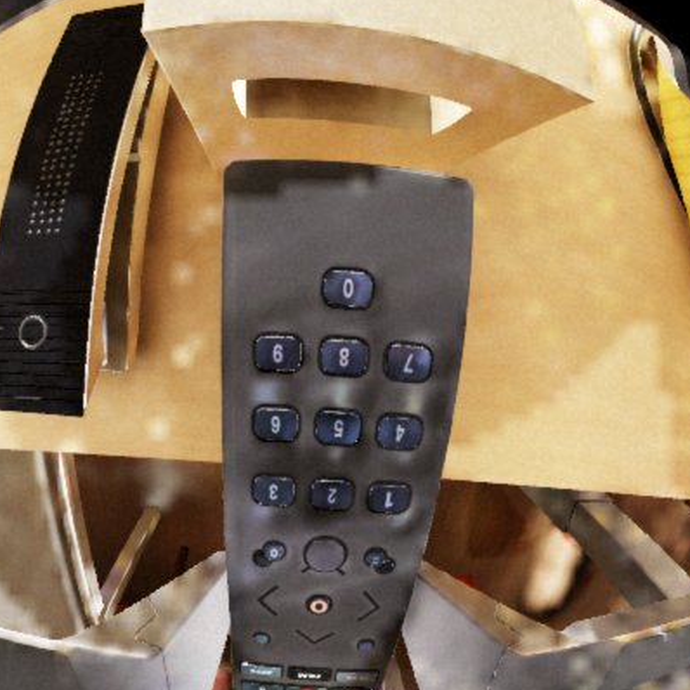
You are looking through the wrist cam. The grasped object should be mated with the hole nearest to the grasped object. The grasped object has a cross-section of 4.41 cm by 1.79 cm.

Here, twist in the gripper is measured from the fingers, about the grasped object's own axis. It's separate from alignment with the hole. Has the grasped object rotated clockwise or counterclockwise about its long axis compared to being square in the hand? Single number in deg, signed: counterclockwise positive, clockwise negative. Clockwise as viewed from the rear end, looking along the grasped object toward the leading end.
+4
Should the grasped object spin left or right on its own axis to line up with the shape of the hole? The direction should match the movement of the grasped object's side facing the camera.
right
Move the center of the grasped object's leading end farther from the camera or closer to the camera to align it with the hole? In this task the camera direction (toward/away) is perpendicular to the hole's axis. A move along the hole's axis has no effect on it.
farther
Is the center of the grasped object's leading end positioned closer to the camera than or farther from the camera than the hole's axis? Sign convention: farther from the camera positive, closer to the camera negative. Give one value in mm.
-9.2
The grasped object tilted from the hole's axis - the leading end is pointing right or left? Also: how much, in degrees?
right, 1 degree
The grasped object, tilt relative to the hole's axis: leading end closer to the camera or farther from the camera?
farther
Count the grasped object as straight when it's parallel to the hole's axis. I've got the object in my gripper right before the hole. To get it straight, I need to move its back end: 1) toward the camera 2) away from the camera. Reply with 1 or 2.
2
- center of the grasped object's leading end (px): [348, 173]
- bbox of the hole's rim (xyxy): [231, 78, 475, 136]
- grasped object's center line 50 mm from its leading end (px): [335, 421]
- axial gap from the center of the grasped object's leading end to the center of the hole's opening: 20.1 mm
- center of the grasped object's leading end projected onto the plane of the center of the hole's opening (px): [347, 86]
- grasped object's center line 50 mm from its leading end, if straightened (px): [340, 419]
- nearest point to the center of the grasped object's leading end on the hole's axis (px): [350, 185]
